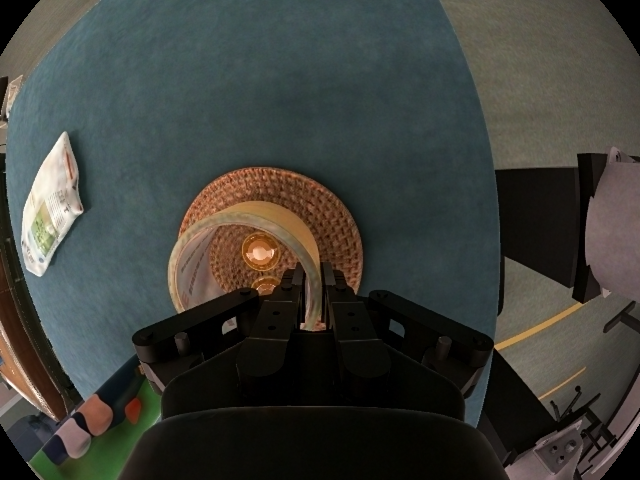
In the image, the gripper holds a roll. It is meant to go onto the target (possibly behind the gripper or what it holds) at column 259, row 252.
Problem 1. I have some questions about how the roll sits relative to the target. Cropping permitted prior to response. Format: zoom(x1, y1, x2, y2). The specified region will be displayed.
zoom(150, 180, 360, 390)
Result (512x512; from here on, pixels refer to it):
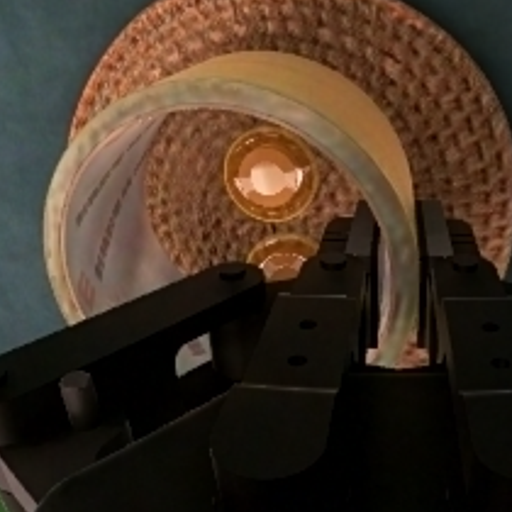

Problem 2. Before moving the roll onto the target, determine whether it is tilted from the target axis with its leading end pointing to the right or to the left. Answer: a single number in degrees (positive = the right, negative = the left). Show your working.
Leading end at (263, 200)
30 mm back along its center line: (240, 240)
If it were straight, that would be at (231, 234)
The difference has a component of 8.4 px to the right
At about 3.68 px/mm, that's 8.4 / 3.68 = 2.3 mm
Its tail end leans asin(2.3 / 30) = 4° that way, so its leading end points to the left
Answer: -4

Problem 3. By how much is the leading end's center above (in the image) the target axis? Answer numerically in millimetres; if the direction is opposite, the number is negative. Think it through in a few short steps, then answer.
Leading end at (263, 200), target at (267, 177)
Gap along the axis ≈ 5.0 mm
Pushed straight on, it lands at (268, 195)
Its miss has a component of 18.0 px toward the bottom of the picture
Scale that way ≈ 3.16 px/mm
Offset = 18.0 / 3.16 = 5.7 mm
Answer: -5.7

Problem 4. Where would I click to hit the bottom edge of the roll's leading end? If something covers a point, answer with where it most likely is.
(275, 329)

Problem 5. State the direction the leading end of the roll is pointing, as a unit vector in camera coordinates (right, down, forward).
[-0.03, -0.26, 0.97]

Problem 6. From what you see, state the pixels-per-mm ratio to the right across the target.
3.1
